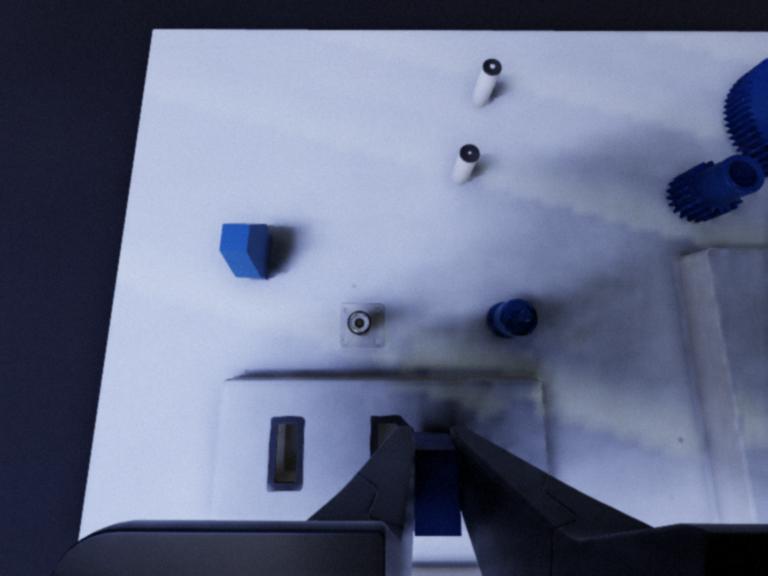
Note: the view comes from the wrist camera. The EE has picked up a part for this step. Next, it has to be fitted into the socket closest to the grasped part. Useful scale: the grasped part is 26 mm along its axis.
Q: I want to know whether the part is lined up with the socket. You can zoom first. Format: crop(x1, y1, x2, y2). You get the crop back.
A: crop(340, 350, 510, 520)
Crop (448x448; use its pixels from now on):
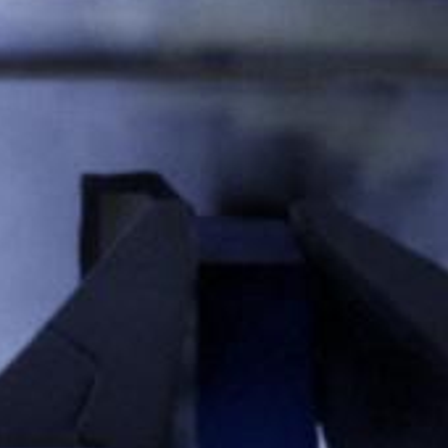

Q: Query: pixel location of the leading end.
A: (224, 284)

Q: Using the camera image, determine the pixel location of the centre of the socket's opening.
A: (137, 266)

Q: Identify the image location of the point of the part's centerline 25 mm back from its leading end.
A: (253, 369)

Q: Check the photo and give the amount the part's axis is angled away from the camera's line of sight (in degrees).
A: 19 degrees

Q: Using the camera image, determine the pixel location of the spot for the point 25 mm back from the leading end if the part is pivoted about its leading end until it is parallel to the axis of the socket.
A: (255, 366)

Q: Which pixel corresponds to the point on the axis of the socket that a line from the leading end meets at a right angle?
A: (137, 272)

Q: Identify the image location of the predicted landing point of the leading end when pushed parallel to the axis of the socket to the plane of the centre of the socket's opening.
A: (221, 277)

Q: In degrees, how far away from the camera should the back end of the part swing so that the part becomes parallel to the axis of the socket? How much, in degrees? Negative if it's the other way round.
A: -1

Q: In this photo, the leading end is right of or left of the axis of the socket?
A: Right

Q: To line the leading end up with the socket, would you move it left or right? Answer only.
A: Left

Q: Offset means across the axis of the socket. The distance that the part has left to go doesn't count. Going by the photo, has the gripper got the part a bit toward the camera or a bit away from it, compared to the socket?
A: A bit away from the camera, 4 mm.

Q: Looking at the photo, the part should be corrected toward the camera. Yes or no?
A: Yes
